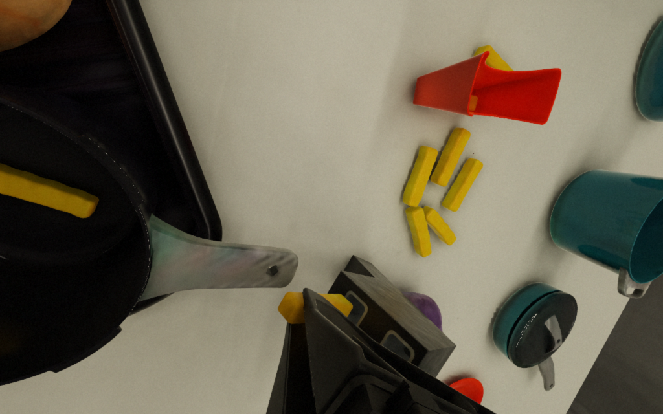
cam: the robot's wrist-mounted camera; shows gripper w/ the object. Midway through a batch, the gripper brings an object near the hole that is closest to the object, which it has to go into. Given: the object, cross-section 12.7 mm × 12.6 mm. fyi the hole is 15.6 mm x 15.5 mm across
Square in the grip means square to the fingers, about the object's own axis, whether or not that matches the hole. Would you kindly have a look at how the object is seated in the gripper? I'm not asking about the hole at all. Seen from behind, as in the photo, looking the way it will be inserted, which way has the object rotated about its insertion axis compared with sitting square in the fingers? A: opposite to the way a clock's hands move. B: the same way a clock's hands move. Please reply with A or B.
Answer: A

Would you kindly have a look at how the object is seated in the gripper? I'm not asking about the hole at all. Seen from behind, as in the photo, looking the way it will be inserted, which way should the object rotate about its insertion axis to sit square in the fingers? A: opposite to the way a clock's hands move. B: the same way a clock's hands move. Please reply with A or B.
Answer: B

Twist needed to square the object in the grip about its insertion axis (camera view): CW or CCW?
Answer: CW

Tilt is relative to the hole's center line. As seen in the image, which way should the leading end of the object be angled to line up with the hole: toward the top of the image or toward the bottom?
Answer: bottom

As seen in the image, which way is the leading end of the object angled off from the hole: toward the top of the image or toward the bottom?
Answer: top

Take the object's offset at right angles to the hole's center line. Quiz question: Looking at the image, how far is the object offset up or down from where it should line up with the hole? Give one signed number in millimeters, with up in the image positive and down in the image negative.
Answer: +2 mm

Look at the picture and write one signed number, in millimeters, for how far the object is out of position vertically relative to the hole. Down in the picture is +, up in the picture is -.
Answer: -2 mm

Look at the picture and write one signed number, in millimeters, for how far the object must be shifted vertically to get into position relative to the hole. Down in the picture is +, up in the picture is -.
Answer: +2 mm

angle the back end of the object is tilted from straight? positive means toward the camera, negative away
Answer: +4°

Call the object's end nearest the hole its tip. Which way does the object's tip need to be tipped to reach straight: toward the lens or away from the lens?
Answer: Toward the lens, by 4°.

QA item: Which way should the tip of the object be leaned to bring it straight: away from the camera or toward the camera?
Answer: The tip should be leaned 4° toward the camera.

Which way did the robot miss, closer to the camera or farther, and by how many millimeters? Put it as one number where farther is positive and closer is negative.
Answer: +4 mm
